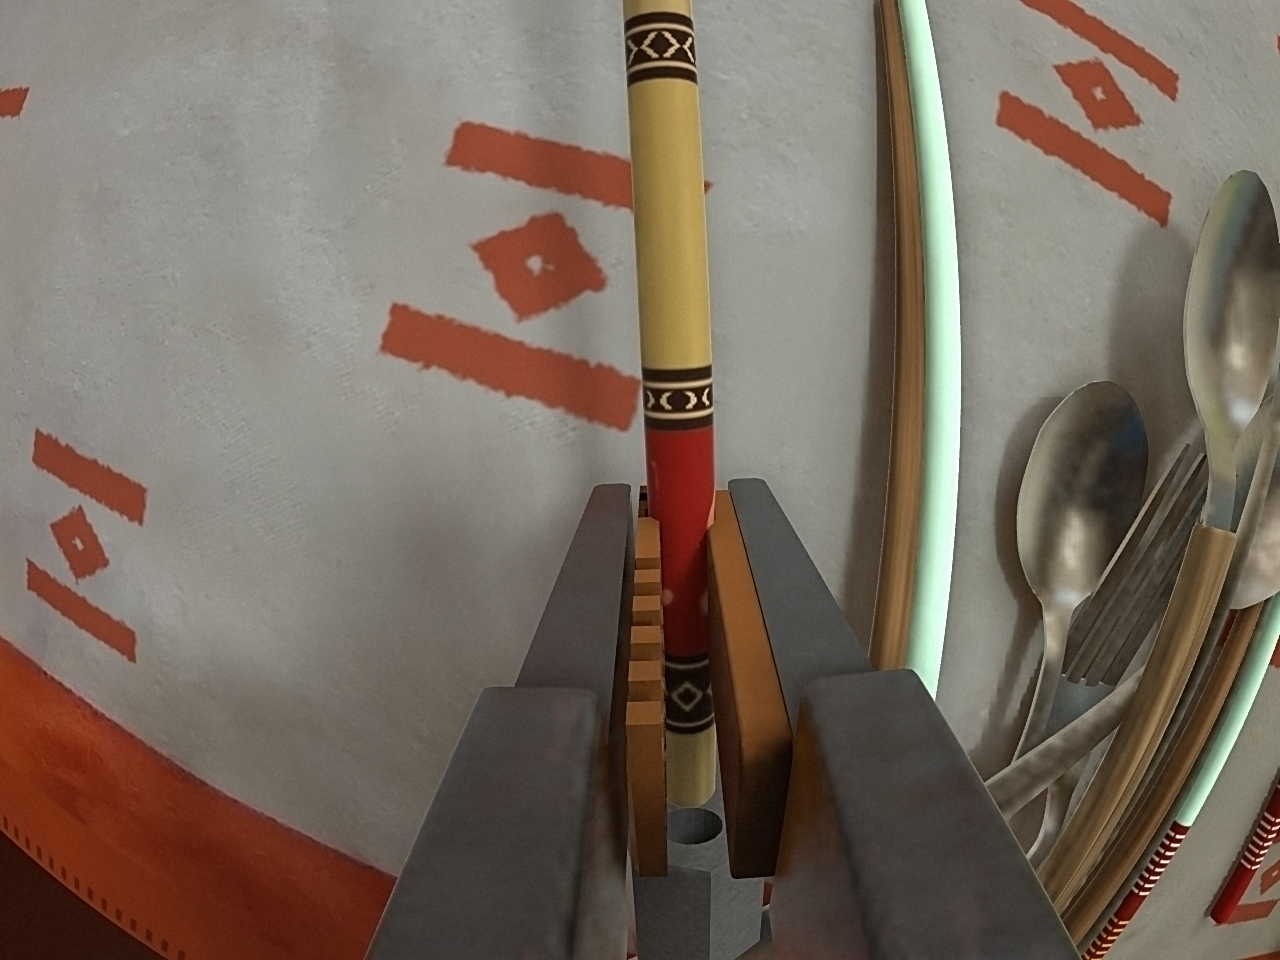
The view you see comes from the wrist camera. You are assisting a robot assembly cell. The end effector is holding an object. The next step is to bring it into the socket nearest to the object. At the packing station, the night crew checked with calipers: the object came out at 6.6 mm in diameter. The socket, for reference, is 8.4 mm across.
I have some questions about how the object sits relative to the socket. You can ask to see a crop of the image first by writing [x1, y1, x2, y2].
[510, 600, 870, 960]
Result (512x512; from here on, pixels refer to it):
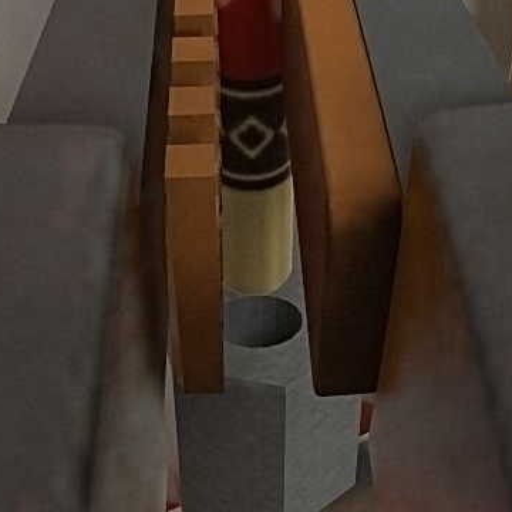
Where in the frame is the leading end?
(253, 274)
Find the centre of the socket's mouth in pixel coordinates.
(257, 320)
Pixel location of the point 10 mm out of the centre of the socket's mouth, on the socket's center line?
(256, 234)
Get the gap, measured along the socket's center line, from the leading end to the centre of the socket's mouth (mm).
8
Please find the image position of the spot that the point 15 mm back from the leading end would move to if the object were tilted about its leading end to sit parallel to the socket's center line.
(250, 123)
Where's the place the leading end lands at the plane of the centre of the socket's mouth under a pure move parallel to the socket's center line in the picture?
(254, 341)
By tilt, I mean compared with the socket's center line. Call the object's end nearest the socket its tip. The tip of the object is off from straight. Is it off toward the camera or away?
away
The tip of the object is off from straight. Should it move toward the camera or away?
toward
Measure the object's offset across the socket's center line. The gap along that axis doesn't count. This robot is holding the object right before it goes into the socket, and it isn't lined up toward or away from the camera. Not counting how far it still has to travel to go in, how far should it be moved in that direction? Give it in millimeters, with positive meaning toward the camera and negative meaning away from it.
-3 mm
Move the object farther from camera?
Yes
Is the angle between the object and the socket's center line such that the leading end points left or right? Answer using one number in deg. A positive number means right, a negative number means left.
0
